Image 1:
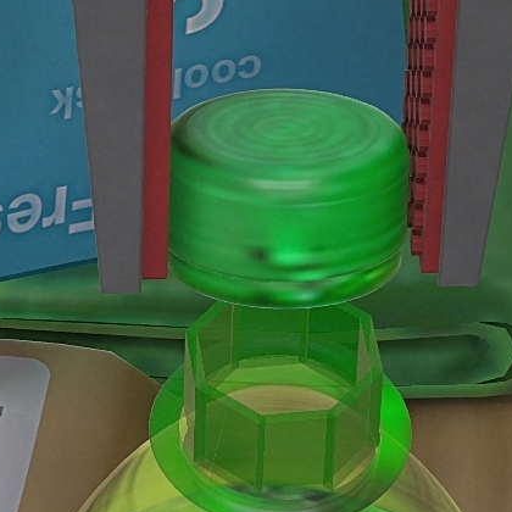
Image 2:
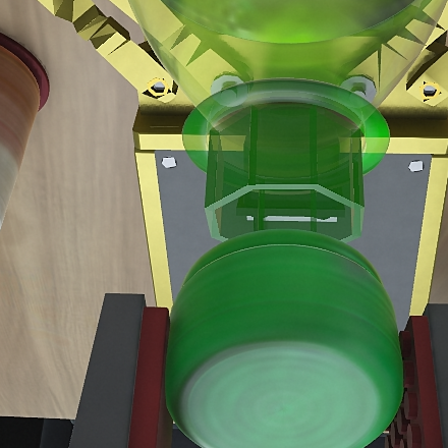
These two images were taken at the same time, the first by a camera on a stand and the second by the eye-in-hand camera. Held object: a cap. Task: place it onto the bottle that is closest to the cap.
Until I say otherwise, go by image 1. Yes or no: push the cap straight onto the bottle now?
No. Tilt the cap's tail end 21° towards the camera, pivoting on its leading end. Move the cap 2 mm towards the camera. Then slide it straight on.
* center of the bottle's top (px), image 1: (284, 351)
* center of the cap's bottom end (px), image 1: (283, 260)
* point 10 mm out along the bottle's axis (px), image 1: (286, 293)
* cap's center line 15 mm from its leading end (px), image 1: (284, 144)
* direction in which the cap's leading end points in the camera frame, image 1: [0.00, 0.91, 0.42]
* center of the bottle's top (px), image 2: (285, 222)
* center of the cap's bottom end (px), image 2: (282, 303)
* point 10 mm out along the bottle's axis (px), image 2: (284, 286)
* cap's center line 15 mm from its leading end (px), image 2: (283, 394)
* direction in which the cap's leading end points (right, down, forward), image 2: [-0.01, -0.60, 0.80]
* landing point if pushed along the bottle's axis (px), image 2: (283, 215)
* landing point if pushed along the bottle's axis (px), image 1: (279, 338)
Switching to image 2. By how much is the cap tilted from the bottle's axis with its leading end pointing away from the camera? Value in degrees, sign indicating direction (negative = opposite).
21
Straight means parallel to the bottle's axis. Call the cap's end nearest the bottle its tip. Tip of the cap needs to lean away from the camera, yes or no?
No
